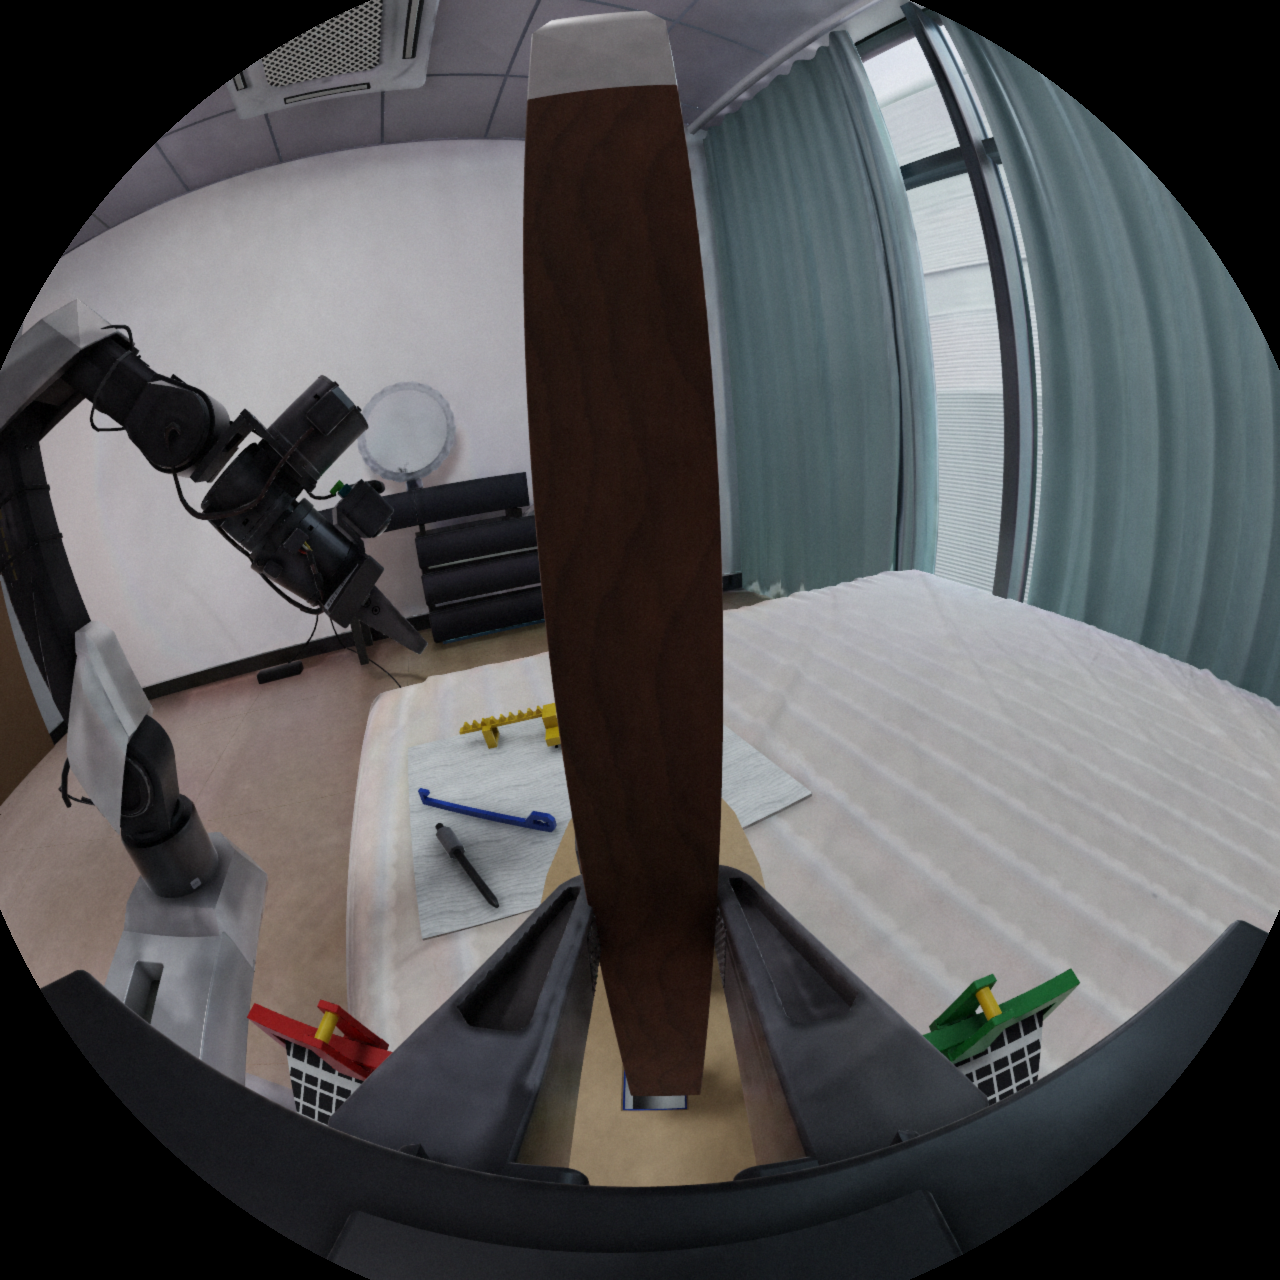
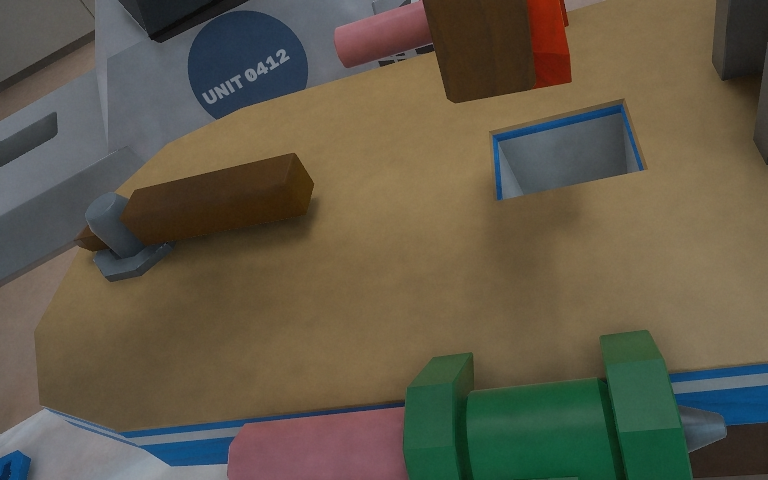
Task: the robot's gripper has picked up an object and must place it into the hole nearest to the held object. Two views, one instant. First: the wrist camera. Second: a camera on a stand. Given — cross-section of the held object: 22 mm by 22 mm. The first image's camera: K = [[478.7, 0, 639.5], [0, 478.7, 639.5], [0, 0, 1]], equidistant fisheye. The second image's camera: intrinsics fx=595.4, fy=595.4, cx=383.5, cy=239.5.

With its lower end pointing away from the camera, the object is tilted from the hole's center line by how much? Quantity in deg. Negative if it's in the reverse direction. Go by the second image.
1
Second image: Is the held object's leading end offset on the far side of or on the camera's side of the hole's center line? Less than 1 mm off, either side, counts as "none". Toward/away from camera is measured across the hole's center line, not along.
camera's side
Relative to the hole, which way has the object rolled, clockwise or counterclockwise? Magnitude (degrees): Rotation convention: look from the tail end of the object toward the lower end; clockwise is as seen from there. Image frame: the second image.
clockwise, 1°
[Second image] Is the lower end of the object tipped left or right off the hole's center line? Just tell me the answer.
left
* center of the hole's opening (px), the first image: (654, 1075)
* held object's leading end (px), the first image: (666, 1069)
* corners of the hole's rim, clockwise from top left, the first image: (623, 1042), (684, 1040), (687, 1109), (621, 1110)
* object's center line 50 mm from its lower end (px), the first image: (661, 1003)
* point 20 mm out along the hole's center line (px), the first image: (651, 1061)
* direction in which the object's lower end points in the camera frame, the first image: [0.06, 0.96, 0.29]
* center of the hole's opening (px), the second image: (560, 148)
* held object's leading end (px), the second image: (507, 63)
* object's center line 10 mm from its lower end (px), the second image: (500, 16)
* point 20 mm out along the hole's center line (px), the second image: (545, 75)
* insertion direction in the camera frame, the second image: [0.35, 0.64, 0.68]
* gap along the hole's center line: 28.5 mm
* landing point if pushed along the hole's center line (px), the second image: (534, 170)
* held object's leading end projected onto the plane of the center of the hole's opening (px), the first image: (668, 1089)
